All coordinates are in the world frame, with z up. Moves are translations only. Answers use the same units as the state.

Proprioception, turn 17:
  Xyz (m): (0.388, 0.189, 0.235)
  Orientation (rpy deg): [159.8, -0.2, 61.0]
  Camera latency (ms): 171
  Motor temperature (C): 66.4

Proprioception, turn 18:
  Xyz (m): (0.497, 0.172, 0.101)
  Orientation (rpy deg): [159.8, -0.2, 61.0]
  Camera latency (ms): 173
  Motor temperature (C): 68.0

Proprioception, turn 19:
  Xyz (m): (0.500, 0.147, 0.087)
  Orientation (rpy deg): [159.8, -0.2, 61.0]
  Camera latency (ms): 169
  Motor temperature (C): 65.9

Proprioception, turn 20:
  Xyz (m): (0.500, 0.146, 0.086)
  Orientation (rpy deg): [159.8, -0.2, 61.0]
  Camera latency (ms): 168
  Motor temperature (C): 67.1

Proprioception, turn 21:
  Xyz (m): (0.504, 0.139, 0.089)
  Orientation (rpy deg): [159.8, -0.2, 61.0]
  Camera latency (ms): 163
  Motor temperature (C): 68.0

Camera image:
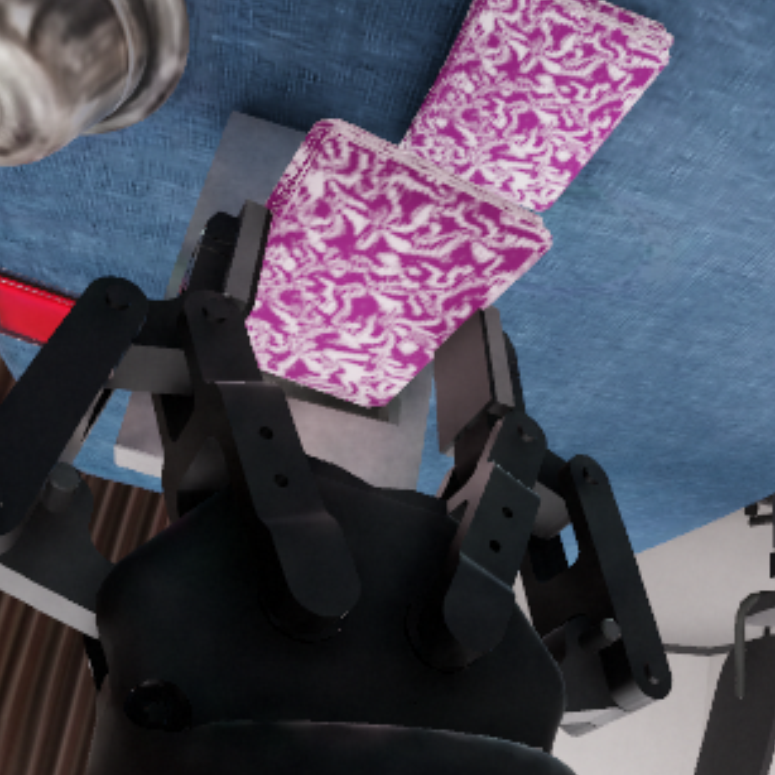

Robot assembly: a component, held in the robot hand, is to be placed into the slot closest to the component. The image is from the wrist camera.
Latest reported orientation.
[159.8, -0.2, 61.0]
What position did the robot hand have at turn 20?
(0.500, 0.146, 0.086)
